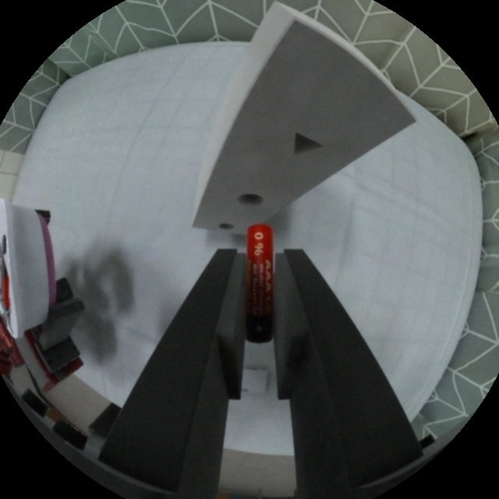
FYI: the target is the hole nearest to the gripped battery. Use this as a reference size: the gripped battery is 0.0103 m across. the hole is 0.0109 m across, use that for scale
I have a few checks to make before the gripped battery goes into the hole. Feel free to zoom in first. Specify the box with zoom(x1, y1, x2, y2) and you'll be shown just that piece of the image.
zoom(180, 160, 340, 320)
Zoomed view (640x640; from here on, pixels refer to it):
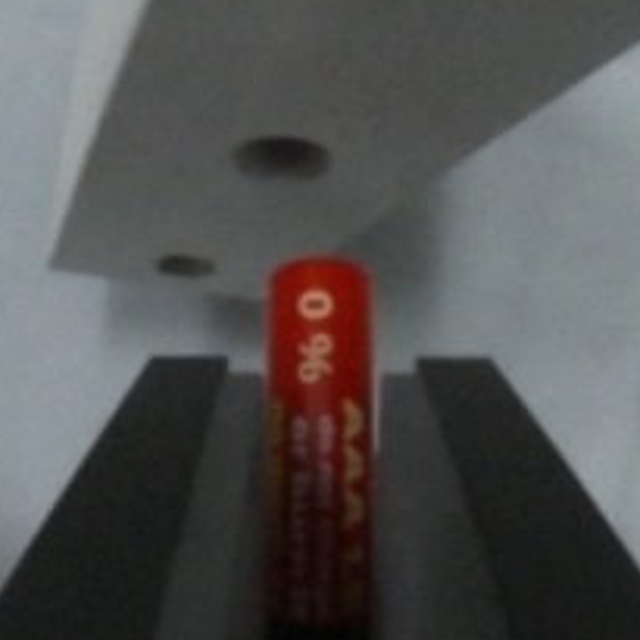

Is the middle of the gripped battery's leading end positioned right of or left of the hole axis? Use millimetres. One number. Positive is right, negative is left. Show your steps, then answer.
Leading end at (319, 270), hole at (281, 161)
Gap along the axis ≈ 12.3 mm
Pushed straight in, it lands at (321, 159)
Its miss has a component of 40.0 px right
Scale that way ≈ 9.6 px/mm
Offset = 40.0 / 9.6 = 4.2 mm
Answer: +4.2

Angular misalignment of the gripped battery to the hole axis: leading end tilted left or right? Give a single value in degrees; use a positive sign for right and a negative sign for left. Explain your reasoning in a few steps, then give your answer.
Leading end at (319, 270)
30 mm back along its center line: (318, 583)
If it were straight, that would be at (311, 582)
The difference has a component of 6.4 px right
At about 10.87 px/mm, that's 6.4 / 10.87 = 0.6 mm
Its tail end leans asin(0.6 / 30) = 1° that way, so its leading end points left
Answer: -1

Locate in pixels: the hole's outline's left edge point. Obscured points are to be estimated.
(229, 160)

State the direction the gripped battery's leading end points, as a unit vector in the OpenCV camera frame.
[0.01, -0.97, 0.23]

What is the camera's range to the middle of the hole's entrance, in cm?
8.1 cm
